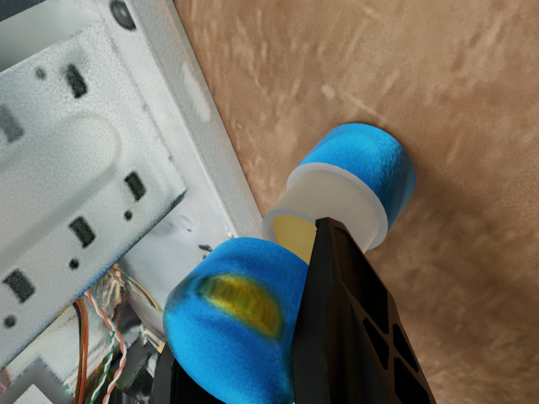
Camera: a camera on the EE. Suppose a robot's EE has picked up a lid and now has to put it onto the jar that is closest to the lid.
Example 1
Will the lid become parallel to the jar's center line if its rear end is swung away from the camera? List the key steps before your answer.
If it were straight, the lid would be seen about 64° from end-on
It's seen about 49° from end-on
Its rear end leans 64 - 49 = 15° toward the camera, so its leading end points away from the camera
Answer: Yes
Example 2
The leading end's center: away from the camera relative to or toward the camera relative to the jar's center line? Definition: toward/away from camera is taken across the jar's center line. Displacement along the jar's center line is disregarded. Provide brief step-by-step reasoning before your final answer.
Leading end at (268, 297), jar at (304, 249)
Gap along the axis ≈ 20.2 mm
Pushed straight on, it lands at (312, 239)
Its miss has a component of 12.9 px toward the camera
Scale that way ≈ 2.19 px/mm
Offset = 12.9 / 2.19 = 5.9 mm
Answer: Toward
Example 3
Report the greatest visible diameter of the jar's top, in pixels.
105
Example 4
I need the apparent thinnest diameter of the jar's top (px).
57
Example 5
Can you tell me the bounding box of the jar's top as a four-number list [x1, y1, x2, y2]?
[260, 209, 350, 286]
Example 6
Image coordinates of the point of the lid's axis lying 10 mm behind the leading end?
(246, 326)
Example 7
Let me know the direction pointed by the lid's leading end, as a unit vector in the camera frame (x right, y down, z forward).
[0.46, -0.46, 0.76]
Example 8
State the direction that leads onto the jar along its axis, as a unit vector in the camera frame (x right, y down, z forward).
[0.54, -0.61, 0.57]
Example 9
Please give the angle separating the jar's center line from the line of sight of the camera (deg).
57
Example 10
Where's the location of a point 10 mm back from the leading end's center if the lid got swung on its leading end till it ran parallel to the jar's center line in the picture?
(243, 331)
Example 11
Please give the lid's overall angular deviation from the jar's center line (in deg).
15
